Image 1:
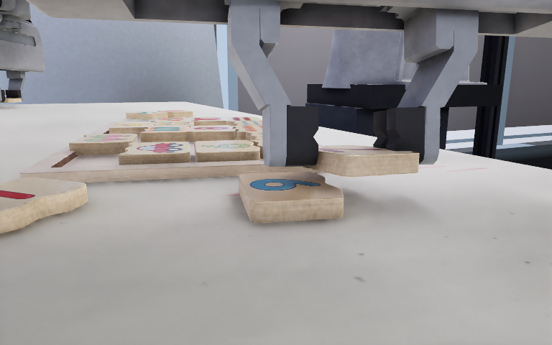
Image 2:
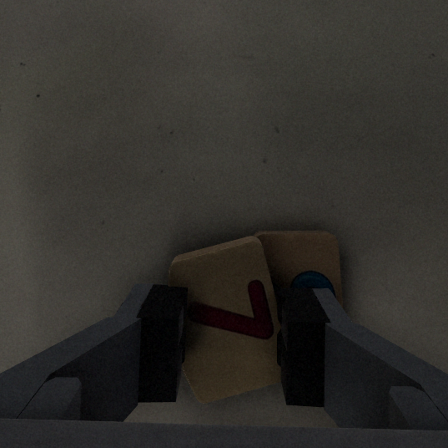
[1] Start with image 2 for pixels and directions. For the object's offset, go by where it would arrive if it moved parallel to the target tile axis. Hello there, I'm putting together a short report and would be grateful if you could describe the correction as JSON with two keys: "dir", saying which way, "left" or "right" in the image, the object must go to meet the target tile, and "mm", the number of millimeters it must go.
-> {"dir": "right", "mm": 20.6}

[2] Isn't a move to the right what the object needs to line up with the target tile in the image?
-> Yes

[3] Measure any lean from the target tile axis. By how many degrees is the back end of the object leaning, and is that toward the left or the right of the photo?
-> 2.4°, toward the left.

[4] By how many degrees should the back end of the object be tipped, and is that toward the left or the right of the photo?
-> 2.4°, toward the right.

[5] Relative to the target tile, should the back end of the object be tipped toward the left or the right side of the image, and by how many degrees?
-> Toward the right side, 2.4 degrees

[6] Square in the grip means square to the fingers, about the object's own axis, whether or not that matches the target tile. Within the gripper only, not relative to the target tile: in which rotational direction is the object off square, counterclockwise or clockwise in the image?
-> Counterclockwise

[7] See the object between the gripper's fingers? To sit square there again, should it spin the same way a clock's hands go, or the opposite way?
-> It should spin the same way as a clock's hands, by 15.9°.

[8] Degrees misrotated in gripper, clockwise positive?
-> -15.9°

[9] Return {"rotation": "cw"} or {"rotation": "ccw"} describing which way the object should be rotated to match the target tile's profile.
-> {"rotation": "cw"}

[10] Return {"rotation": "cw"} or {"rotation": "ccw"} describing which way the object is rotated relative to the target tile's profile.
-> {"rotation": "ccw"}

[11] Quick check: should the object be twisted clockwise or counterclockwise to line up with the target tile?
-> clockwise

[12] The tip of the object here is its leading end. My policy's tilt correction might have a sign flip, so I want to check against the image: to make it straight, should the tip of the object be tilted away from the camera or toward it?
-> The tip should be tilted away from the camera.

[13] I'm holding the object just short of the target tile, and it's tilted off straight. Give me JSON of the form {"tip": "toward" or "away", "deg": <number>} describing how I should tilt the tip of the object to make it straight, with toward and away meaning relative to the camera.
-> {"tip": "away", "deg": 3.8}

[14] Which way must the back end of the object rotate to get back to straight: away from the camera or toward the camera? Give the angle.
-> Toward the camera, 3.8°
